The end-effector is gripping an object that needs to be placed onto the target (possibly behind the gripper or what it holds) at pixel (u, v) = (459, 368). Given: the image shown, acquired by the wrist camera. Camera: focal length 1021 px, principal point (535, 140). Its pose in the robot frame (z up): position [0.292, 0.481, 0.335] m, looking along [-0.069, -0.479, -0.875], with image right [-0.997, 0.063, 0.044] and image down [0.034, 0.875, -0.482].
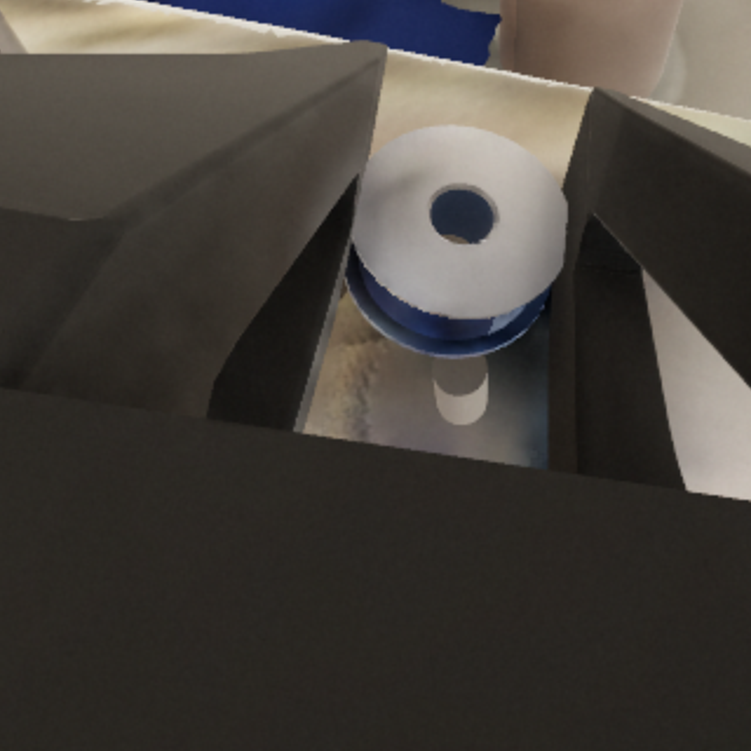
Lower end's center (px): (448, 260)
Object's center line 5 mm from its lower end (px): (456, 235)
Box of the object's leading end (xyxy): [342, 173, 549, 358]
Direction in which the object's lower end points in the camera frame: [-0.22, 0.59, 0.78]
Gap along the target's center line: 5.7 mm
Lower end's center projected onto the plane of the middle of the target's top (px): (450, 281)

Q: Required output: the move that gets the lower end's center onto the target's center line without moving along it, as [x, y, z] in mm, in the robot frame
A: [-0.7, 9.4, 0.0]

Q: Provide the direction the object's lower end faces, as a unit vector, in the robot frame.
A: [0.18, 0.13, -0.98]

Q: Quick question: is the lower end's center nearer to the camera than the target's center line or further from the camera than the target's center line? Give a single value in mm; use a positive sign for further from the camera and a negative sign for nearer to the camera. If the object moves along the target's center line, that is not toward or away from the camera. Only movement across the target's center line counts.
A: 9.4

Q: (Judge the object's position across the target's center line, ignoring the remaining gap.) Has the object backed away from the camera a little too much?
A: Yes

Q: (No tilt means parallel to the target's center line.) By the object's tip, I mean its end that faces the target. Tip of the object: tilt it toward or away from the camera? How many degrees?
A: Away, 7°

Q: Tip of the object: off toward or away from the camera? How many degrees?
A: Toward, 7°

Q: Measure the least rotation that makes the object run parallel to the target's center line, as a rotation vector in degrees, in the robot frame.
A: [-7, 11, 0]
